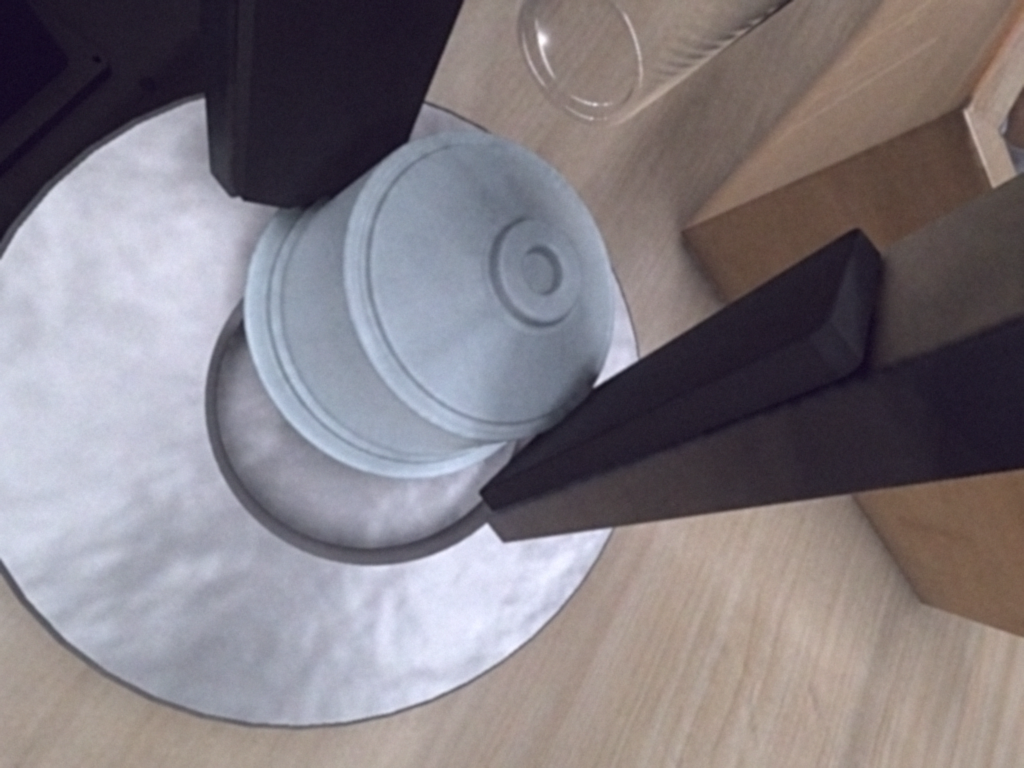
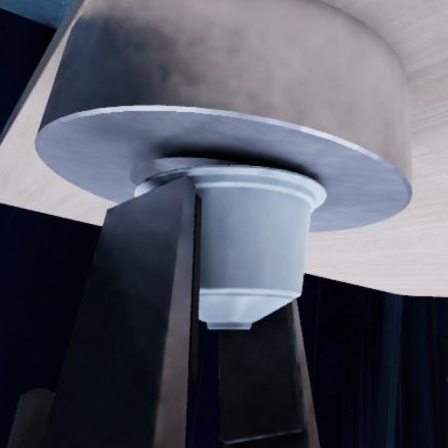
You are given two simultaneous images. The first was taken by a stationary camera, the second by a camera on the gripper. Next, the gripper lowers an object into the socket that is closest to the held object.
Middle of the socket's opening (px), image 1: (401, 398)
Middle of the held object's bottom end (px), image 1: (423, 322)
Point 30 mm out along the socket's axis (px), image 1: (449, 401)
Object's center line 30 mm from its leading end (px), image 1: (513, 283)
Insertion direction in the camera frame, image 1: [-0.42, 0.02, 0.91]
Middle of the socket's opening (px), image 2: (222, 192)
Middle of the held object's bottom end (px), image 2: (230, 194)
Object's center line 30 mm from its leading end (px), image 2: (229, 303)
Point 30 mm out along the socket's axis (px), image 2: (208, 288)
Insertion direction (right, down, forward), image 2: [0.13, -0.92, 0.36]
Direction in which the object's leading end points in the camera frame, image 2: [0.00, -0.93, 0.37]
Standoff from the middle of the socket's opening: 4.1 mm
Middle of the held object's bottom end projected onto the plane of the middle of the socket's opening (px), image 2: (232, 180)
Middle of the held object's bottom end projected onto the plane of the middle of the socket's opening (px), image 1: (418, 325)

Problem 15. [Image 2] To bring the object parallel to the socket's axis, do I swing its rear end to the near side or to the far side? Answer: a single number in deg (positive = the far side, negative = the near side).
1

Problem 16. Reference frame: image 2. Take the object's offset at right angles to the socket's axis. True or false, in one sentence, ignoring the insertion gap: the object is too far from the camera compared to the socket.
False, it is not too far from the camera.
